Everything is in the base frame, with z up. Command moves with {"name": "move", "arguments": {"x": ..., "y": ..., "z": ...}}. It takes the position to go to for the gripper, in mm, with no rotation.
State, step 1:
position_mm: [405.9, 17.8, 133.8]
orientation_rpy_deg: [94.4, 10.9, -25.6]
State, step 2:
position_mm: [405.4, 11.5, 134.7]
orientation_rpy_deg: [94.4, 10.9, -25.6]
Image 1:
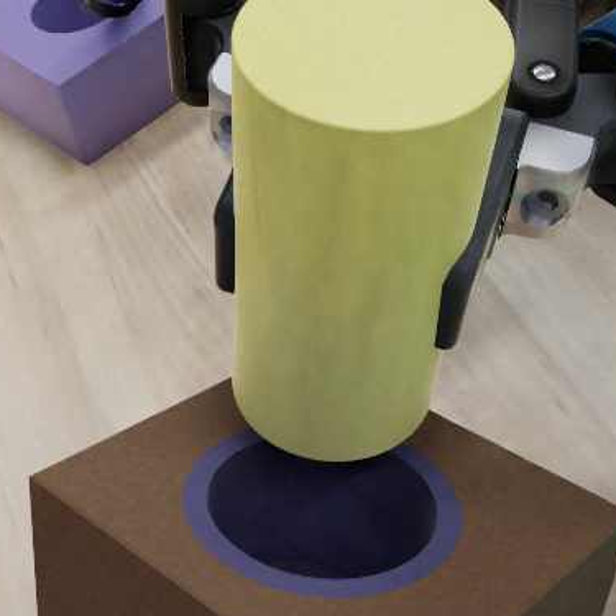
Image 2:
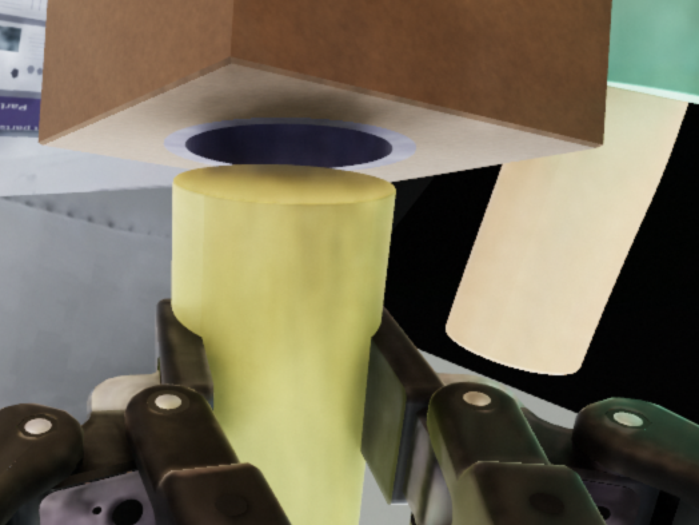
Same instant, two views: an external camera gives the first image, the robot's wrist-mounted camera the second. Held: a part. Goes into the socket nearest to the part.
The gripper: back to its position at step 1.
{"name": "move", "arguments": {"x": 405.9, "y": 17.8, "z": 133.8}}
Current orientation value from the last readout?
[94.4, 10.9, -25.6]
